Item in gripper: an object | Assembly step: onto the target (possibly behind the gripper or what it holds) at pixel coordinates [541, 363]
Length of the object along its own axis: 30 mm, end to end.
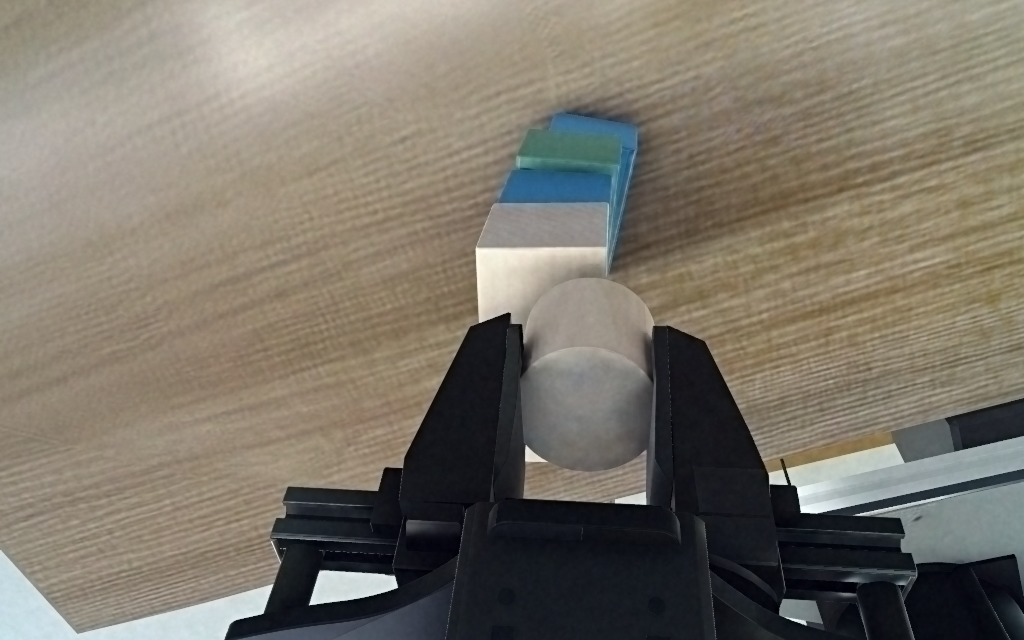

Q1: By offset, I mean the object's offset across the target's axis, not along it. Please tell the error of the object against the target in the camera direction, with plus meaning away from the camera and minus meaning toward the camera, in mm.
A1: -13.0 mm
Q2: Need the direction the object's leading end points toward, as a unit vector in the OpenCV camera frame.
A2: [0.12, -0.47, 0.87]
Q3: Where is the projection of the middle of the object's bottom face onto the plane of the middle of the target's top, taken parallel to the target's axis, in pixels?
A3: (590, 320)
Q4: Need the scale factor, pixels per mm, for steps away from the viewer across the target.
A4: 3.6
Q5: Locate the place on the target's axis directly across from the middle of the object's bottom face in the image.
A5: (538, 379)
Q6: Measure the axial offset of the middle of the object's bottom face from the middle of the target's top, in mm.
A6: 6.9 mm
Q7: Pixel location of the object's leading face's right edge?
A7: (654, 342)
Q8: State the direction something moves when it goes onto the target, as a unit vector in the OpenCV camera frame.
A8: [0.11, -0.47, 0.87]
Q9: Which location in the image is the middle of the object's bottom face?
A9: (590, 335)
